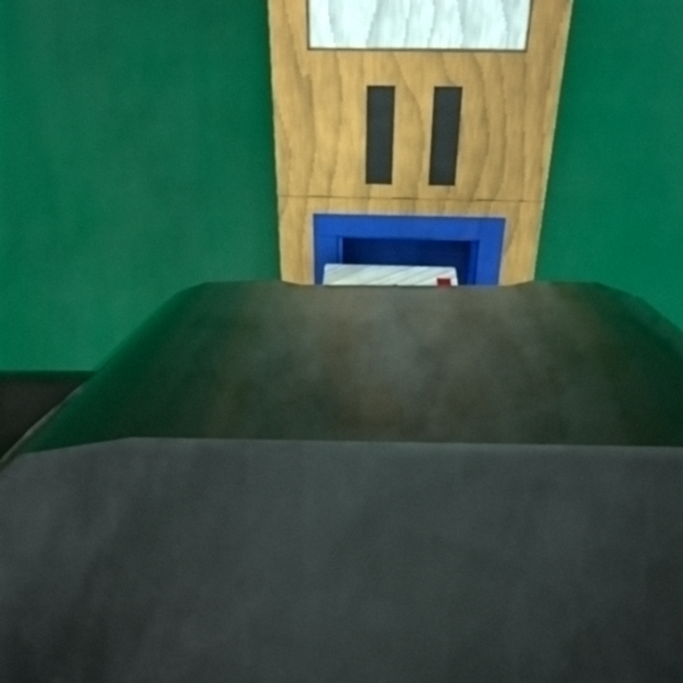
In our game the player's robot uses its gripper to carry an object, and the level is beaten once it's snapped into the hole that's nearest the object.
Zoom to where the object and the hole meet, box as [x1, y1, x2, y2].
[280, 160, 630, 510]
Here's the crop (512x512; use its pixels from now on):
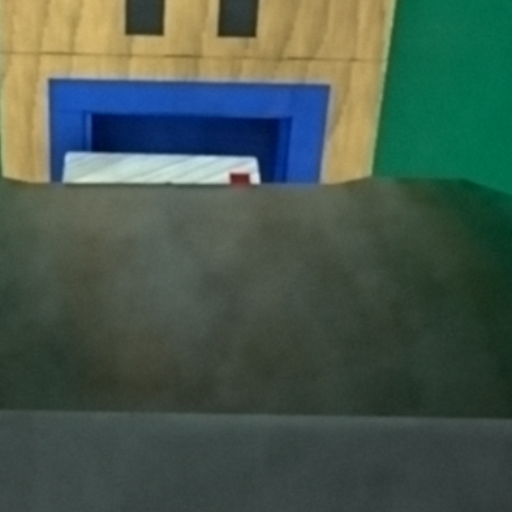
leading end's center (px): (157, 231)
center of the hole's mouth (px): (182, 205)
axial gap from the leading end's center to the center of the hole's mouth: 2.6 mm
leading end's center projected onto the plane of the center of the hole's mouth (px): (157, 223)

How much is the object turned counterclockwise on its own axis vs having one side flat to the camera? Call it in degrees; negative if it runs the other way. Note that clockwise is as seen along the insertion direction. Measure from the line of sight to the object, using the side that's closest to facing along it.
-2.5

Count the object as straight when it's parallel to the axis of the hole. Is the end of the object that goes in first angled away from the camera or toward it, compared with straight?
toward

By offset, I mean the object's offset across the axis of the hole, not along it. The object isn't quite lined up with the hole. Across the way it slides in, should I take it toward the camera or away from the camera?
toward

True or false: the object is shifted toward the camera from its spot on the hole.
False
